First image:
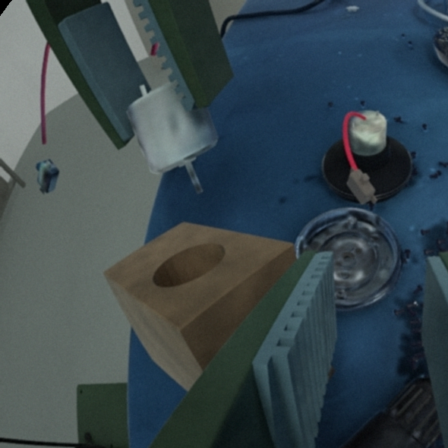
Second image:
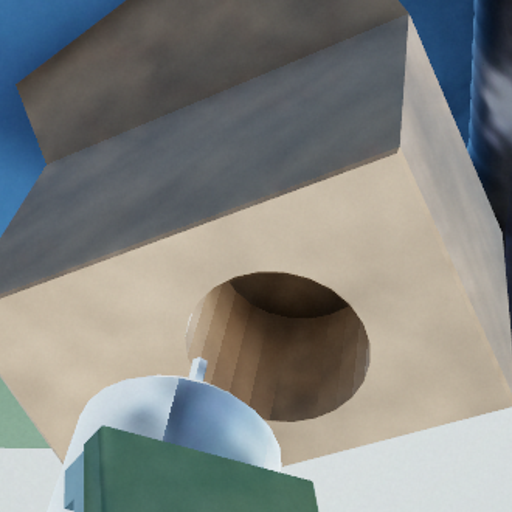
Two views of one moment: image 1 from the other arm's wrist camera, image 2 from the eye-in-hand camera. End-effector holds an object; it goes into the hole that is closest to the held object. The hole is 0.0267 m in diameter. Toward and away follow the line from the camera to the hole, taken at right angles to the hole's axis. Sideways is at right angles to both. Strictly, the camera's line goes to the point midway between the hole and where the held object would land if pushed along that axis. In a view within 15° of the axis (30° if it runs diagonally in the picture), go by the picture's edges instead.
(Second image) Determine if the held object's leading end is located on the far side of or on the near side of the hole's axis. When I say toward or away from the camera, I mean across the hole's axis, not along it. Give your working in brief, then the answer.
The second image: leading end at x=200, y=362, hole at x=276, y=350
The first image: leading end at x=200, y=192, hole at x=188, y=263
Let g be the gap along the axis, d the offset away from the second image's camera, and s the offset to the right in the second image
s ≈ -9.5 mm
In the second image it looks 3.5 mm out along the axis: 0.6 g + 0.8 d + 0.04 s = 3.5
In the first image it looks 20.1 mm out along the axis: 0.92 g + 0.1 d - 0.37 s = 20.1
Solving: g = 19.1 mm, d = -9.4 mm
Answer: Near side

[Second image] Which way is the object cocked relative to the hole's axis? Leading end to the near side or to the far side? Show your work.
If it were straight, the object would be seen about 39° from end-on
It's seen about 47° from end-on
Its back end leans 47 - 39 = 8° to the far side, so its leading end points to the near side
Answer: Near side
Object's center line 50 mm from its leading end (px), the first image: x=148, y=51
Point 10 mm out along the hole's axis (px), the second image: x=267, y=393
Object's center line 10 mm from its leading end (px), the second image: x=185, y=422
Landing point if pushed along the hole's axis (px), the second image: x=224, y=280
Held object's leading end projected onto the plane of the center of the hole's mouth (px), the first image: x=215, y=243
